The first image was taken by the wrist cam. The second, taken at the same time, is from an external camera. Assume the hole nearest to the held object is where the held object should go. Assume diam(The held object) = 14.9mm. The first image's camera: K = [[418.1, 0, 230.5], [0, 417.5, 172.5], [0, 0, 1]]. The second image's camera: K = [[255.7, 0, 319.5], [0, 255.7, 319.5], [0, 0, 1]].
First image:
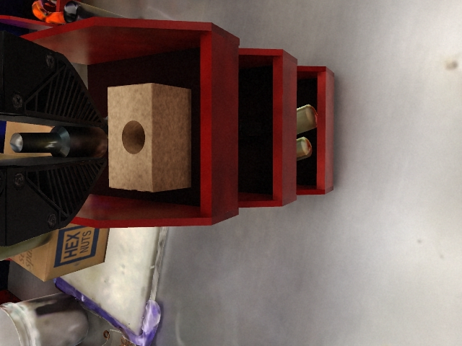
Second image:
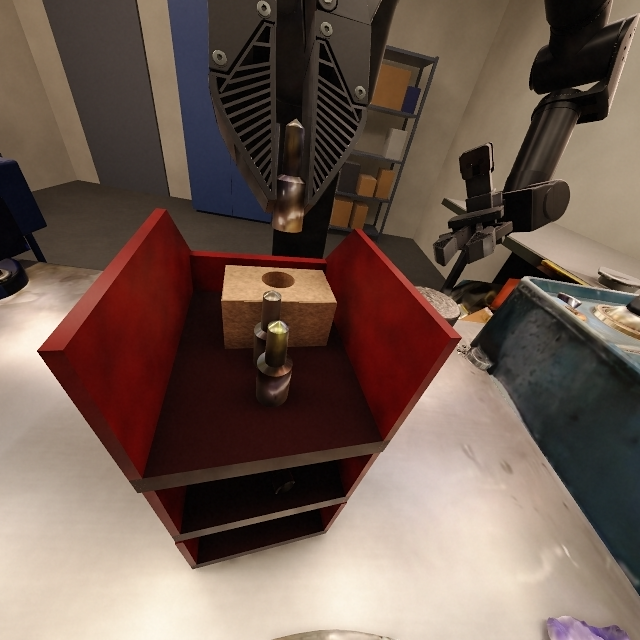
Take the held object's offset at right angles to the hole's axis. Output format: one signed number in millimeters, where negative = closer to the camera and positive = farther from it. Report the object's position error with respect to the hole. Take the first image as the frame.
-4
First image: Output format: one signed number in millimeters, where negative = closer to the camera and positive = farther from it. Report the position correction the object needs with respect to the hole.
4
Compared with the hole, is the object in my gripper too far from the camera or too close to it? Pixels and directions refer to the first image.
It's too close to the camera.
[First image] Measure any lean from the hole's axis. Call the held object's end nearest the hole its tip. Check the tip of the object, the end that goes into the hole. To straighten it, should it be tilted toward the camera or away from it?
Toward the camera
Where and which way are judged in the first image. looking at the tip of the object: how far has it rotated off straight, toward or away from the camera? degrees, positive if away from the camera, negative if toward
+6°
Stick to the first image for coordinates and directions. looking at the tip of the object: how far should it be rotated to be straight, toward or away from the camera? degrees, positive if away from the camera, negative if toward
-6°
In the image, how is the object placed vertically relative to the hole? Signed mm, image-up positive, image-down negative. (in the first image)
-3 mm
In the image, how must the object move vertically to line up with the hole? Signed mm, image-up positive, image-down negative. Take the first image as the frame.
+3 mm
